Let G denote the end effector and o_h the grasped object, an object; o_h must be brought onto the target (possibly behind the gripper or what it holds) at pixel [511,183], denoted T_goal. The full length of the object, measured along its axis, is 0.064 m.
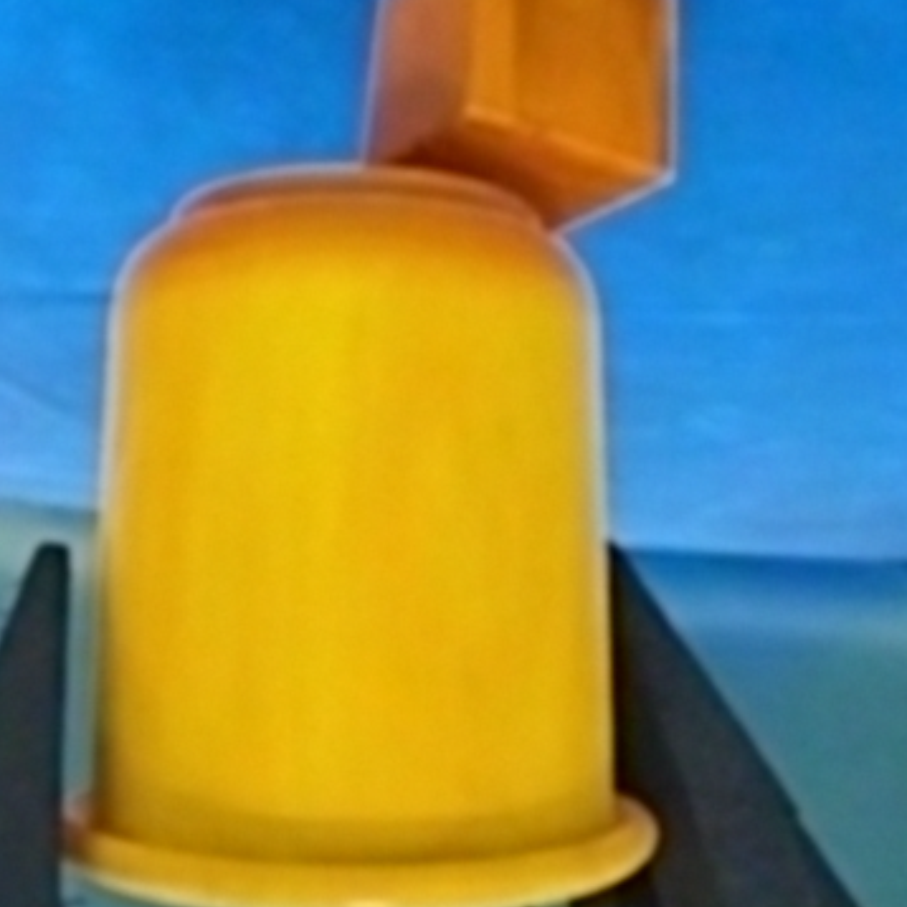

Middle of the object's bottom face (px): (356, 223)
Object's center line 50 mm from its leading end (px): (351, 712)
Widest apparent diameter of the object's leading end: 367 px
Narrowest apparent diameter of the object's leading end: 103 px
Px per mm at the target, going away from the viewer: 3.6
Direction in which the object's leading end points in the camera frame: [0.01, -0.98, 0.17]
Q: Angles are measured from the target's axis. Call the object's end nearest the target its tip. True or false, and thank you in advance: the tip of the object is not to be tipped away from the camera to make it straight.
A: False
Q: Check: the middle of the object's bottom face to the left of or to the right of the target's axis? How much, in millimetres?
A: Left, 16 mm
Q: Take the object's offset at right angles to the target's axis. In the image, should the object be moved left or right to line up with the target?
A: Right
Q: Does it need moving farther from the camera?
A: Yes.
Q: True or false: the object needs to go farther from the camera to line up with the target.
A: True
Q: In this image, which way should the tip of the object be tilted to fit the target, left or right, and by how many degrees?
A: Right, 5 degrees
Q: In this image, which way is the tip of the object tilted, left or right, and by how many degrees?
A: Left, 5 degrees
